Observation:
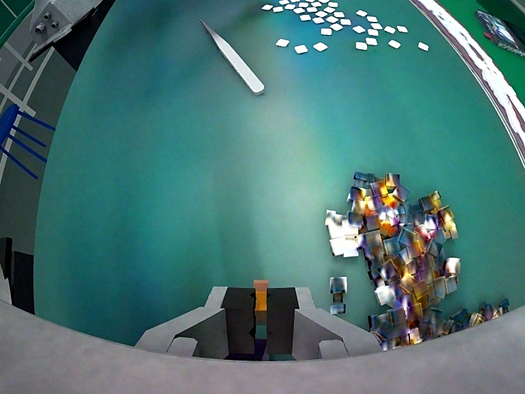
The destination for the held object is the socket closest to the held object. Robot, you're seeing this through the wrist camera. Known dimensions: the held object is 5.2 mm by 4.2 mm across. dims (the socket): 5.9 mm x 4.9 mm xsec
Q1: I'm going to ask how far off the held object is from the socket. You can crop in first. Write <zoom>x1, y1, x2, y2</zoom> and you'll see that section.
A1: <zoom>180, 234, 340, 394</zoom>
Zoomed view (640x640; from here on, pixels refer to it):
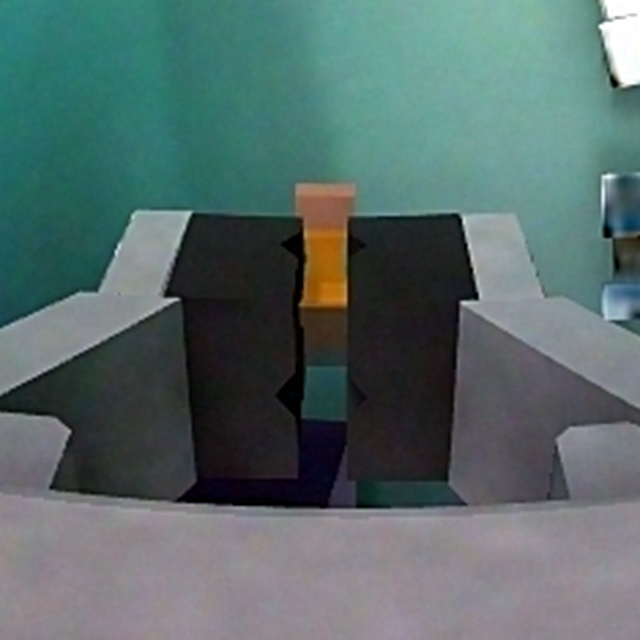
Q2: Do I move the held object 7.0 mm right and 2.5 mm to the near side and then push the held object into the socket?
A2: No. That move goes the wrong way. Tilt the held object's rear end 12° to the far side, pivoting on its leading end. Turn it 8° clockwise, as seen from its rear end. Shift the held object 7.0 mm left and 2.5 mm to the near side. Then guide it straight in.
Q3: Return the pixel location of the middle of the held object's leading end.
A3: [326, 352]
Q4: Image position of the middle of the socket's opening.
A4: [256, 510]
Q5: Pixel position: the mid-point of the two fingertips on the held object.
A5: [326, 276]
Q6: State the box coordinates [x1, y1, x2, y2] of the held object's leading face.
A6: [296, 338, 355, 366]
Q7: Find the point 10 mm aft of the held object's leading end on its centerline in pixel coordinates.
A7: [325, 264]
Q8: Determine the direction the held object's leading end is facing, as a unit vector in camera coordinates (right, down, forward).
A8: [0.01, 0.98, 0.18]
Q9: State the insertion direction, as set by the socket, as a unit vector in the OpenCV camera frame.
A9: [0.02, 1.00, -0.04]
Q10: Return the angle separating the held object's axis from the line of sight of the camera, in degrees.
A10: 51
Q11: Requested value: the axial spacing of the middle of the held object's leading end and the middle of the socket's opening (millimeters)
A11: 16.3
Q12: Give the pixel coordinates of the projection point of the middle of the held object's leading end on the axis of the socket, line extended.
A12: [248, 366]
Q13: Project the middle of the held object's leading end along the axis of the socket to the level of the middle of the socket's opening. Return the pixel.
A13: [330, 494]
